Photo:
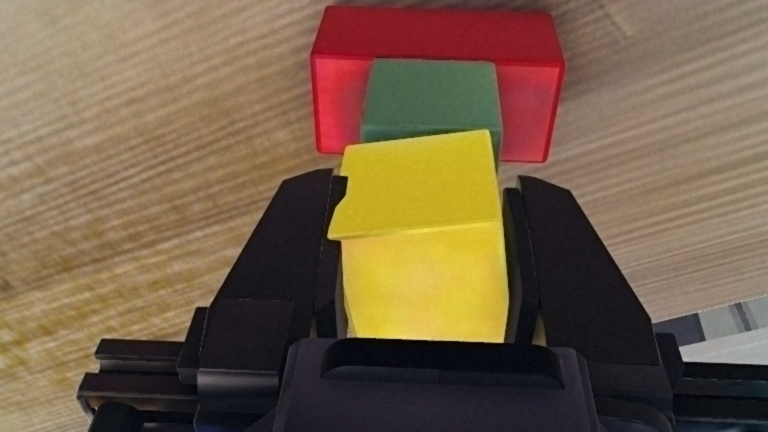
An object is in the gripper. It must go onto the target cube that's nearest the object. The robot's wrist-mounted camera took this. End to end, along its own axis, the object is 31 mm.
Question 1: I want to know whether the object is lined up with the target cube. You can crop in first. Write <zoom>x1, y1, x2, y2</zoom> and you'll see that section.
<zoom>290, 30, 600, 340</zoom>
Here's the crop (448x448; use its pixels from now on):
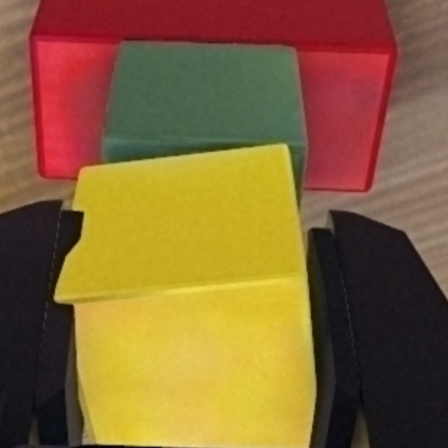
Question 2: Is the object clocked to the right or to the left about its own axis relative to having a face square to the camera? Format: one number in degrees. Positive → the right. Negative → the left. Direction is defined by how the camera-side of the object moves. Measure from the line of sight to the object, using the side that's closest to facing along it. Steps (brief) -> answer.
Across its leading end, its midline runs from (98, 250) to (295, 229)
Square to the camera, that would run from (96, 239) to (295, 241)
So it's rolled about 8° to the left
So: -8
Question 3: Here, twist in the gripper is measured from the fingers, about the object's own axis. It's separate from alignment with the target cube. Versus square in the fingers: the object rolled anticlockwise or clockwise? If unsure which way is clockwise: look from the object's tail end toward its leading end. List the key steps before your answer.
Across its leading end, its midline runs from (98, 250) to (295, 229)
Square in the fingers, that would run from (96, 237) to (295, 243)
So it's rolled about 9° anticlockwise
So: Anticlockwise
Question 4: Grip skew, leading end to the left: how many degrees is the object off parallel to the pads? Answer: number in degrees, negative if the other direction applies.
0
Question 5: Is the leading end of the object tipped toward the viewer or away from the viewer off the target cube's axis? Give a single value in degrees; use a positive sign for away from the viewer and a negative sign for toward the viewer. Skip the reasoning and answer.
4
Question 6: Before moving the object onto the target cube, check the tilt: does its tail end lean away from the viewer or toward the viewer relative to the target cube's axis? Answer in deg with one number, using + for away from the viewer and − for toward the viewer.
-4
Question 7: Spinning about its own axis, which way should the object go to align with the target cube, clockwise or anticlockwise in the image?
It should go clockwise.
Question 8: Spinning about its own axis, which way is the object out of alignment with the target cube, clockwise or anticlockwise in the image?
It's out anticlockwise.
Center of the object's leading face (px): (195, 240)
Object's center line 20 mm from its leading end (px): (194, 327)
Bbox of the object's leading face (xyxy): [78, 140, 302, 326]
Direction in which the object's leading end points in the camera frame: [0.06, -0.58, 0.81]
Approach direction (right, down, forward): [0.07, -0.64, 0.77]
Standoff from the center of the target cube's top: 4.2 mm
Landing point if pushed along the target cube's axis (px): (196, 222)
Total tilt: 4°
